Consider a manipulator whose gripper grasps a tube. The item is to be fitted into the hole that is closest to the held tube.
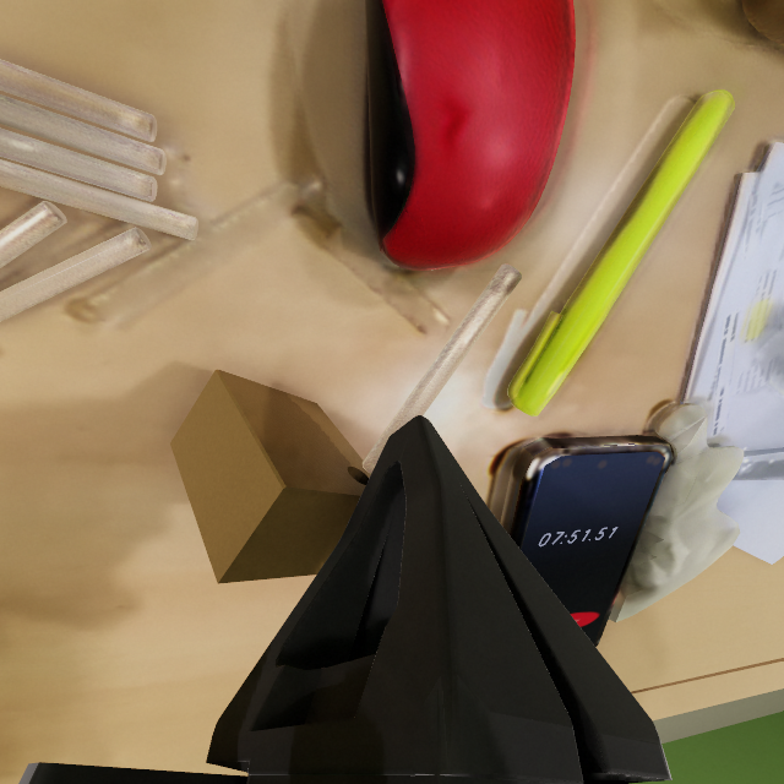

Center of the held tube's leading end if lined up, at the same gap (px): (364, 468)
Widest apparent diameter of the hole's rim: 28 px
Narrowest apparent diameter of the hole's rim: 11 px
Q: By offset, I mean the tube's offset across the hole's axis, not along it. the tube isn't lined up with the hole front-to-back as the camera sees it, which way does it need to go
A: forward, toward the camera
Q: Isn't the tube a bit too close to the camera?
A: No
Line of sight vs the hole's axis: 68°
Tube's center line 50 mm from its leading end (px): (466, 334)
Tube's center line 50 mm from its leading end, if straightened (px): (468, 335)
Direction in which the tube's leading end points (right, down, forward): [-0.57, 0.81, 0.14]
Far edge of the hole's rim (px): (362, 471)
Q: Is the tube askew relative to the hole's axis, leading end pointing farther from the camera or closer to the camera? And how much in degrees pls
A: Closer, 1°
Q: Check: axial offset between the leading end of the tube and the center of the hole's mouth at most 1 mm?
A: No
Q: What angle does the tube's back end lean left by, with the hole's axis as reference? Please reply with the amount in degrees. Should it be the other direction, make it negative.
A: 1
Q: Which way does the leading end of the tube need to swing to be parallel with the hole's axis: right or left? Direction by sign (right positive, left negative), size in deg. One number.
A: -1
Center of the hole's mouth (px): (359, 475)
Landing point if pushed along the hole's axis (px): (365, 477)
